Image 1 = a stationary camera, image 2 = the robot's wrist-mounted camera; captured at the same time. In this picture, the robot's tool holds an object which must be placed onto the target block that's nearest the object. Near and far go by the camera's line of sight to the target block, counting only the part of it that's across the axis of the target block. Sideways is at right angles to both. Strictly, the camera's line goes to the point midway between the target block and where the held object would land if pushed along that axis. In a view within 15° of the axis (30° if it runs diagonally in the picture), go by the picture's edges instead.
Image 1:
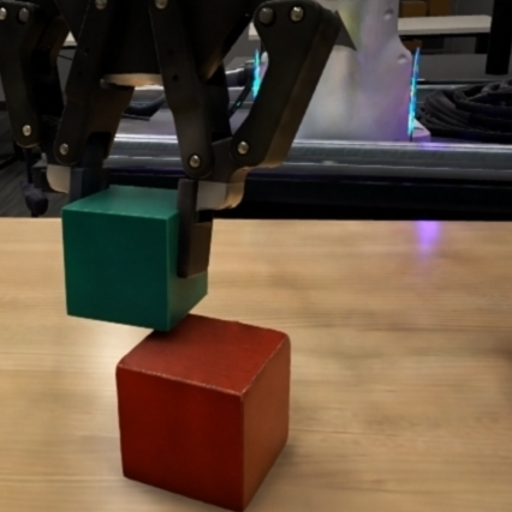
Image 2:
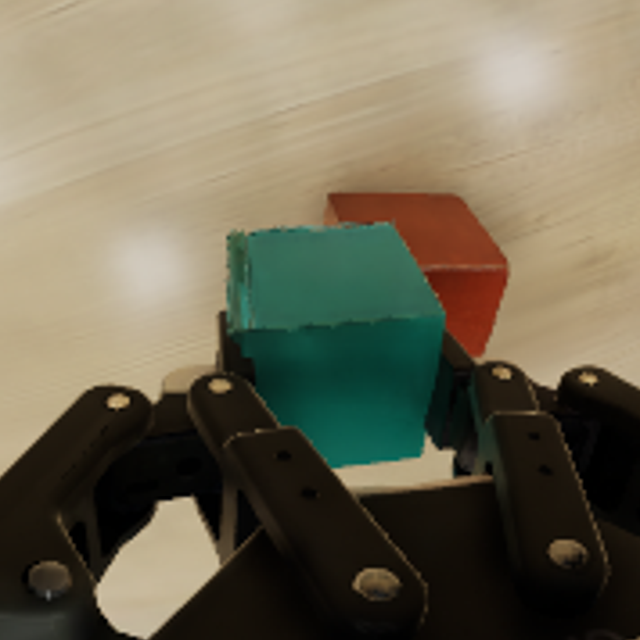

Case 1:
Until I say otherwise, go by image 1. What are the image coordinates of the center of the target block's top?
(205, 347)
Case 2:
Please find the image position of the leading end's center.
(139, 304)
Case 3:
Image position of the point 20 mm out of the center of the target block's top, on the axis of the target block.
(204, 298)
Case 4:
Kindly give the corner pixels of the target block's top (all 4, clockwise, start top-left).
(113, 363), (175, 309), (292, 331), (243, 394)
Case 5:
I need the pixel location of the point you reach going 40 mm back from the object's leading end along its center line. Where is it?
(138, 211)
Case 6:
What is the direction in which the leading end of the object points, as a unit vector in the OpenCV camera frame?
[0.01, 0.95, 0.31]
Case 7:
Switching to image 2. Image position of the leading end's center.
(312, 296)
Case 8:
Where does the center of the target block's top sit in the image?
(422, 333)
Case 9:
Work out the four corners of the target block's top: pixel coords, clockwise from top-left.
(355, 266), (514, 265), (474, 388), (332, 394)
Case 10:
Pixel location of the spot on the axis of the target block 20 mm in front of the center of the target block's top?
(440, 376)
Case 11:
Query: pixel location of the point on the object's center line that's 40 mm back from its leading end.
(337, 385)
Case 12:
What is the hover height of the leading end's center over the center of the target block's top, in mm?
3.1 mm
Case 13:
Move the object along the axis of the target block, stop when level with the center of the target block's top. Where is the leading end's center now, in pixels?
(310, 290)
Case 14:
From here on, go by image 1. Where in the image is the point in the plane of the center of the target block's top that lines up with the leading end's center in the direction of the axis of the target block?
(139, 311)
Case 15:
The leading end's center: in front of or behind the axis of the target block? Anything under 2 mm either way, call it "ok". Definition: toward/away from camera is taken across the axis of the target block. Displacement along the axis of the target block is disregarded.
Behind
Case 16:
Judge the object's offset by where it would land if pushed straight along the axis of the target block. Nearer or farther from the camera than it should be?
farther
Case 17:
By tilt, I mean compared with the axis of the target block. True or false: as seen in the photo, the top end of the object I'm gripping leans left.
False
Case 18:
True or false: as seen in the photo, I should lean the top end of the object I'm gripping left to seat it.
True
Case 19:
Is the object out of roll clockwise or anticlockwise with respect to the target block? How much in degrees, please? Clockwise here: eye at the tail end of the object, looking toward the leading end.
Anticlockwise, 5°
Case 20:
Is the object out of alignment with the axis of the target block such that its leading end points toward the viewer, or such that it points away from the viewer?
Toward
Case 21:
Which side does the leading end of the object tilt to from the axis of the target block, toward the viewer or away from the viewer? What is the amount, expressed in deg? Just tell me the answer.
Toward, 4°
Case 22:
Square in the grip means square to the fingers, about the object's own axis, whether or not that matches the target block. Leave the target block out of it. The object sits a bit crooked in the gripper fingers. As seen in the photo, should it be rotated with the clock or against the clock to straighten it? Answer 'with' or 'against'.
with
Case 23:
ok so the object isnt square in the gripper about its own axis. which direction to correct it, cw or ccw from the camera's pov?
cw
